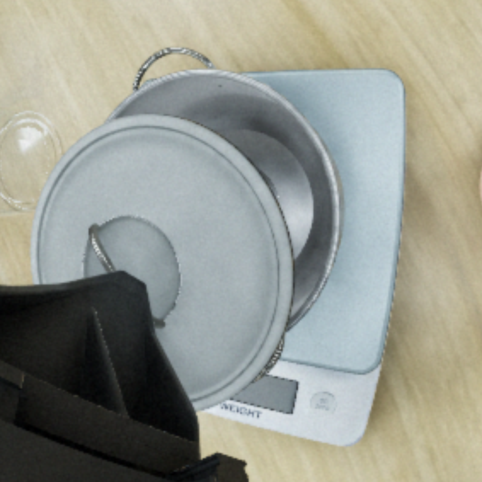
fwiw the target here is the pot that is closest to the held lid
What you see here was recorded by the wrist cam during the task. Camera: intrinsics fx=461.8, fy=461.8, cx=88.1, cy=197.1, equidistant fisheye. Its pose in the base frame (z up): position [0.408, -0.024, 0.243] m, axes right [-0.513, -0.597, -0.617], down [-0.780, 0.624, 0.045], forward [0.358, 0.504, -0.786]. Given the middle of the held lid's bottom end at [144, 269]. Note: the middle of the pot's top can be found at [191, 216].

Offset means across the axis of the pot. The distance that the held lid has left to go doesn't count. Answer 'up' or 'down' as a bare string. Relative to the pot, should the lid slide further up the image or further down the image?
up
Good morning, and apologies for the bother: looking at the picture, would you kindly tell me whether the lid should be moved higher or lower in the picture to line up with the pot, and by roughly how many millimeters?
Higher, by 15.7 mm
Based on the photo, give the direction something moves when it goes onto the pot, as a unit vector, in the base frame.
[0.00, 0.00, -1.00]
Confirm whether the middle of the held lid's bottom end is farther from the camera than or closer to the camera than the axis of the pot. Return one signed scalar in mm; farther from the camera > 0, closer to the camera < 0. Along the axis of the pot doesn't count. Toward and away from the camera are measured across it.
18.0
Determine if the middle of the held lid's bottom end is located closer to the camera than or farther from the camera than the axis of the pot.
Farther
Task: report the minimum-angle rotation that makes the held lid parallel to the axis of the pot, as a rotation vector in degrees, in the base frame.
[0, -1, 0]
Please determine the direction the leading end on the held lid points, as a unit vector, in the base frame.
[-0.02, -0.01, -1.00]
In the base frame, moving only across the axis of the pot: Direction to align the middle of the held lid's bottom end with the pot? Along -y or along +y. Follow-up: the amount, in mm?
22.6 mm -y
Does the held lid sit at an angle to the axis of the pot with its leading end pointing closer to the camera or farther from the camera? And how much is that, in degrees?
1 degree closer
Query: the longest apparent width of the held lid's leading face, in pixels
299
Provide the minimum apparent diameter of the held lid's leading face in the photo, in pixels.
254
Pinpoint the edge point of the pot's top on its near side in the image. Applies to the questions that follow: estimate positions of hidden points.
[335, 171]
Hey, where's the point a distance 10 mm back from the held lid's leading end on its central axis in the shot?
[130, 273]
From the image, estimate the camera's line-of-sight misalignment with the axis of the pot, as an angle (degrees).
26
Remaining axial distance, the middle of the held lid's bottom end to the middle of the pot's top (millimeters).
16.4 mm
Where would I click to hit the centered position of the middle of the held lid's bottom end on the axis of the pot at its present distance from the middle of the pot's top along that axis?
[173, 219]
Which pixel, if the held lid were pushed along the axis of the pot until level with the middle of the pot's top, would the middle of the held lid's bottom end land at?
[164, 262]
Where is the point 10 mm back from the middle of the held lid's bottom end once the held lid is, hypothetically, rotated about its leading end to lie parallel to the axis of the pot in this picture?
[131, 273]
